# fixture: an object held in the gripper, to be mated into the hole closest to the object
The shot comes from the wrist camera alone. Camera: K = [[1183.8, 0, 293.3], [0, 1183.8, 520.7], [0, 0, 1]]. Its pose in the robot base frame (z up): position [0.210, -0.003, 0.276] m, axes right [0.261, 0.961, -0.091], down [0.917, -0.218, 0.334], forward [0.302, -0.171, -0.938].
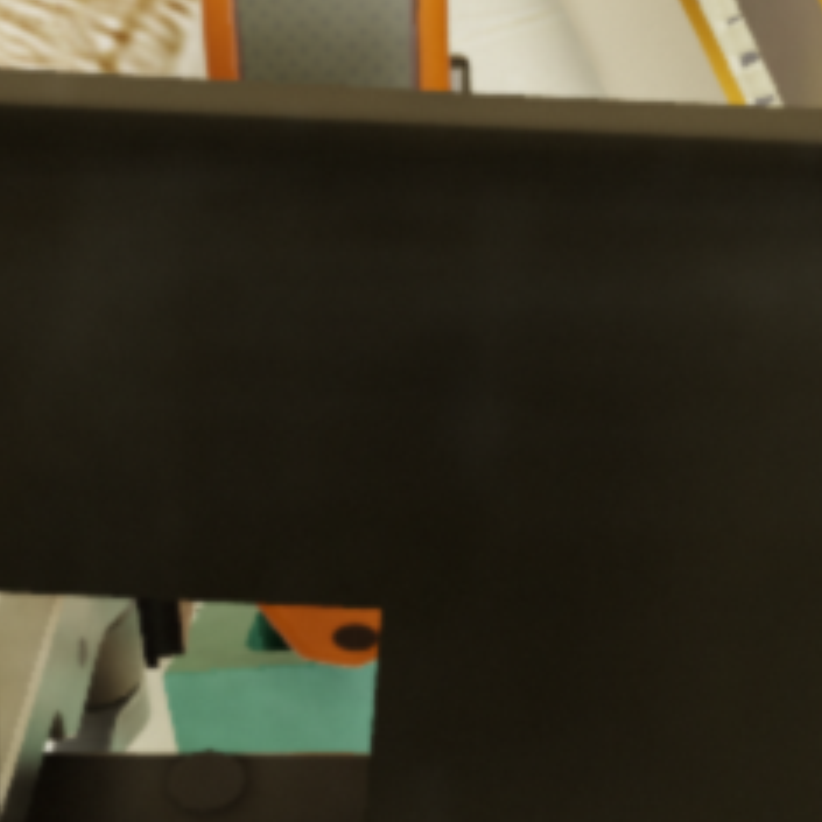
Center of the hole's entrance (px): (352, 619)
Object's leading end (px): (345, 646)
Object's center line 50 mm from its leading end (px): (333, 360)
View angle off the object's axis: 54 degrees
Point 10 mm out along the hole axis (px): (345, 567)
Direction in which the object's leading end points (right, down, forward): [0.06, 0.87, 0.50]
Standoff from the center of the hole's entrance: 4.0 mm
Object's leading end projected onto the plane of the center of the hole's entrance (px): (349, 667)
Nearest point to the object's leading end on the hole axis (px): (349, 598)
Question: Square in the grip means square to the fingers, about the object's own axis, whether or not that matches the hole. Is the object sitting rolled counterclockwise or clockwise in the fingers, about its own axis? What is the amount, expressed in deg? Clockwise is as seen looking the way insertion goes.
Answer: Clockwise, 4 degrees
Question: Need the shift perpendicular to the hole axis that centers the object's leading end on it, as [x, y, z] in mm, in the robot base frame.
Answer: [0.0, -0.3, -19.5]
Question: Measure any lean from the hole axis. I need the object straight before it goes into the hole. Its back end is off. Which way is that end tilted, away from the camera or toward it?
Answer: Toward the camera.
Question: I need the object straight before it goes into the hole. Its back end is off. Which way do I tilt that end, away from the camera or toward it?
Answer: Away from the camera.
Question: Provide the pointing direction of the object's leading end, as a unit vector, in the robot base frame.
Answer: [0.96, -0.22, -0.18]
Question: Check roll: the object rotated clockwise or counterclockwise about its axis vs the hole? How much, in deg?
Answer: Counterclockwise, 1 degree
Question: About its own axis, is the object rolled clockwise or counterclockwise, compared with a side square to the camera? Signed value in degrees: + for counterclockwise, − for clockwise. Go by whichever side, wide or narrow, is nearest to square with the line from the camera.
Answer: -5
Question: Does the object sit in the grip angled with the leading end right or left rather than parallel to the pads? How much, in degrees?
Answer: Right, 2 degrees
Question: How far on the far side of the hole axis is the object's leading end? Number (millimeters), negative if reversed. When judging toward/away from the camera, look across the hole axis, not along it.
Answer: -19.5
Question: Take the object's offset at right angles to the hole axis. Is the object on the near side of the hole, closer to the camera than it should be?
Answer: Yes
